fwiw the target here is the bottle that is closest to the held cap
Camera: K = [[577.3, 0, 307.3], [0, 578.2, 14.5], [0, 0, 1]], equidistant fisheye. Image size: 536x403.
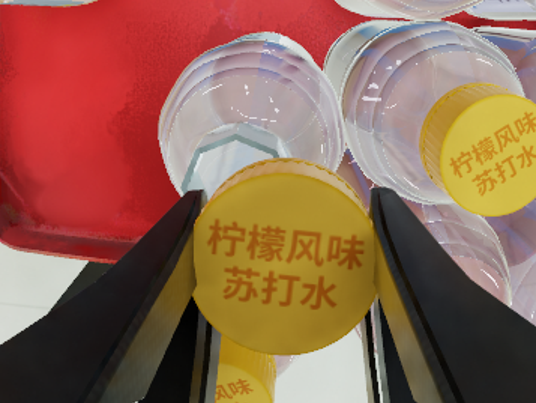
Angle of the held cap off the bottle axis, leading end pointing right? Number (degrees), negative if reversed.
2
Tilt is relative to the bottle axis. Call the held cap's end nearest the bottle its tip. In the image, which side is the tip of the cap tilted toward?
Right
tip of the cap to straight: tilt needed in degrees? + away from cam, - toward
-9°
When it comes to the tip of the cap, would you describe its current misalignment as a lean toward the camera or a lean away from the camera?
Away
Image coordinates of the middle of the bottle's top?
(237, 189)
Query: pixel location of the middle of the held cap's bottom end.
(285, 241)
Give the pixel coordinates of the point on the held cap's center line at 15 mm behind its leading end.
(283, 262)
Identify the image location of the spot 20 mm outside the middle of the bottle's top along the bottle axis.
(228, 219)
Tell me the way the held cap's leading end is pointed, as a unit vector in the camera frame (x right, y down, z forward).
[-0.02, 0.16, 0.99]
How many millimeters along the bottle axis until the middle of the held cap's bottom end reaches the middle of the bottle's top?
28 mm
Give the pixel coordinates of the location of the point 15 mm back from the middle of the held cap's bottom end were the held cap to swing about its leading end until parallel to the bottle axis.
(285, 277)
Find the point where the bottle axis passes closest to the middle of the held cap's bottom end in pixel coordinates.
(224, 233)
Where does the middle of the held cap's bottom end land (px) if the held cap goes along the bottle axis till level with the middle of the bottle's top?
(285, 195)
